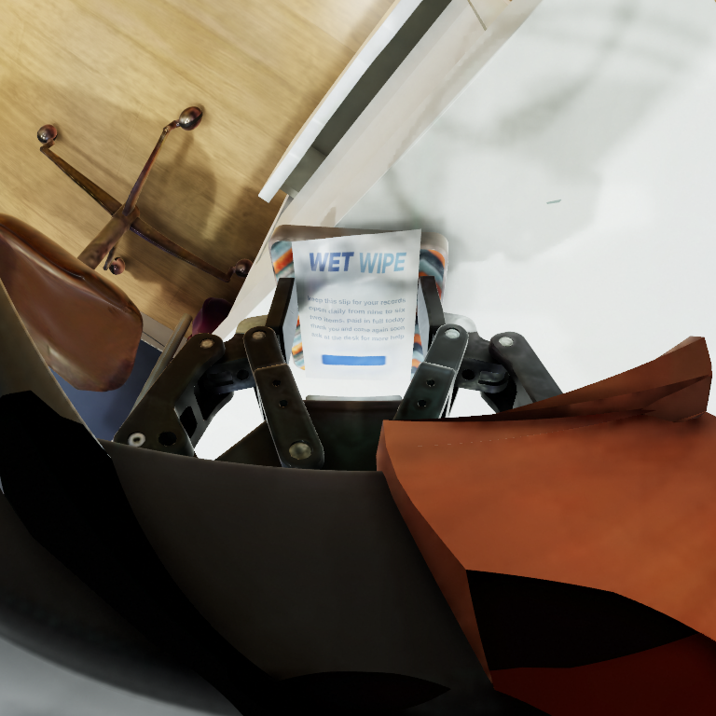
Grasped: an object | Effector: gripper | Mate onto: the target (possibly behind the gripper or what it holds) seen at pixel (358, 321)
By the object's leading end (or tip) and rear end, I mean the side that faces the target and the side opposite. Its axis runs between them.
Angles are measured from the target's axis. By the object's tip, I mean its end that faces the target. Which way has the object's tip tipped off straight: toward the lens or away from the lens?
Away from the lens, by 11.2°.
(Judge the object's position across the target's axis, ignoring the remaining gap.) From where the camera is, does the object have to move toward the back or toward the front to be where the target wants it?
back
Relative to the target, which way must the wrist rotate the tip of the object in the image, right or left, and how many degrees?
Right, 3.7 degrees
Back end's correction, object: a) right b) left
b
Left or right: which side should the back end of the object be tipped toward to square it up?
Left
